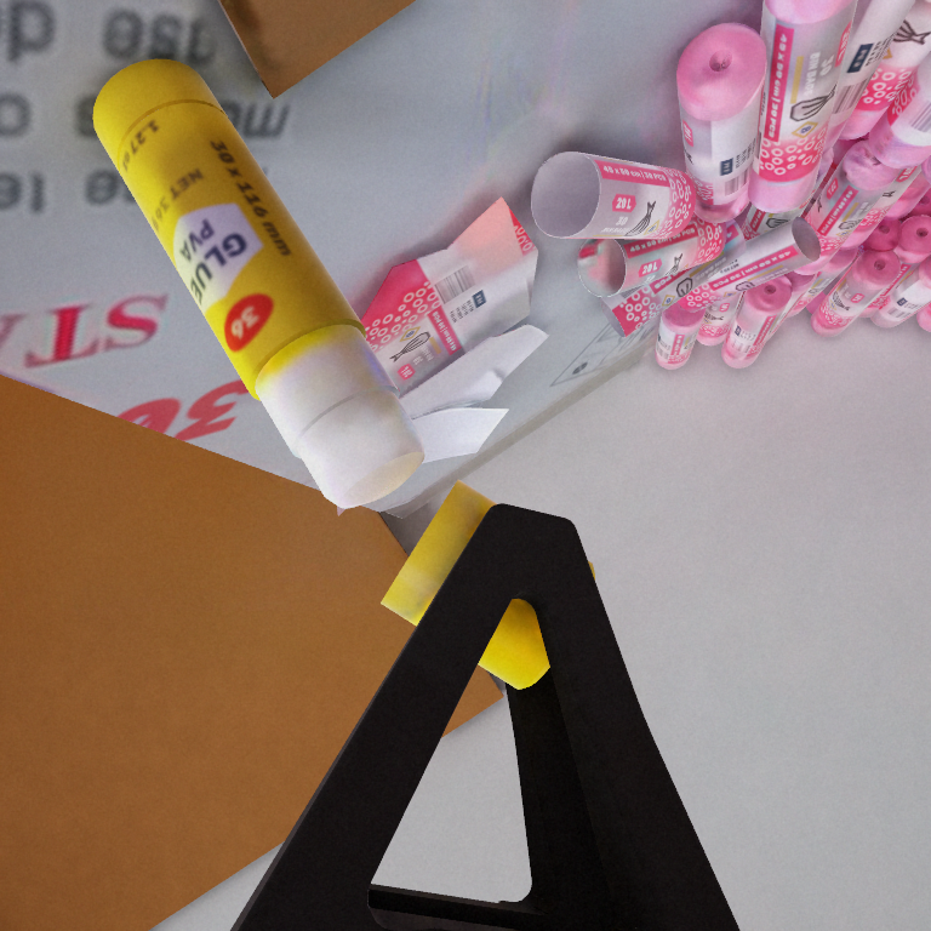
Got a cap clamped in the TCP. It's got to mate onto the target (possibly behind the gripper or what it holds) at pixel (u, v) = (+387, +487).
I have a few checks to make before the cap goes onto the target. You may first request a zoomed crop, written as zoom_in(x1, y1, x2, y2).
zoom_in(180, 350, 570, 740)
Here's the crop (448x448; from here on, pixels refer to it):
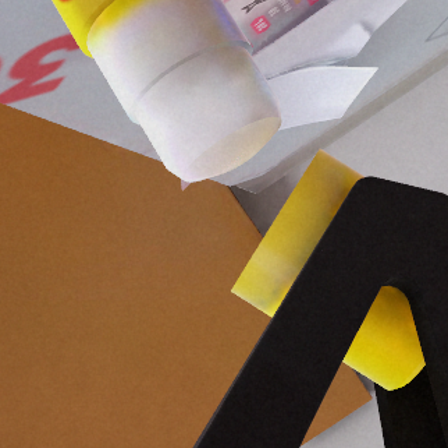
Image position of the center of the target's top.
[238, 157]
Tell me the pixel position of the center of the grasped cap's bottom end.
[275, 219]
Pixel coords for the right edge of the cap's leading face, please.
[319, 148]
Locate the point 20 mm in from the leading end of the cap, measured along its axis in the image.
[385, 287]
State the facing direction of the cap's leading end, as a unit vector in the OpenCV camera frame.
[-0.85, -0.53, 0.01]
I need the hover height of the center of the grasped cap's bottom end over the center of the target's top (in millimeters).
11.5 mm
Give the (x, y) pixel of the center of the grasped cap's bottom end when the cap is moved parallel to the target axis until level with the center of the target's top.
[237, 158]
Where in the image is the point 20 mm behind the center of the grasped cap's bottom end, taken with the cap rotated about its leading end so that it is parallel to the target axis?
[346, 330]
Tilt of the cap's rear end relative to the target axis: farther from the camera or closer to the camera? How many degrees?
farther, 9 degrees
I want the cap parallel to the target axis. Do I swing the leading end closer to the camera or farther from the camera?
farther
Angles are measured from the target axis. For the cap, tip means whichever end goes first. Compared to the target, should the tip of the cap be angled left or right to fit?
Right.
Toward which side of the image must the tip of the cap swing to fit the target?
Right
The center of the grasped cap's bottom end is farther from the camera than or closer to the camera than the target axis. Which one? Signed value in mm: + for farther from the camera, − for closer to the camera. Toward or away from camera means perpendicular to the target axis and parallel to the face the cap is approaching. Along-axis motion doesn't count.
-0.1
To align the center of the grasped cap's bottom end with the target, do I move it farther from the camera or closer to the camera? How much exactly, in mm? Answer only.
farther, 0.1 mm
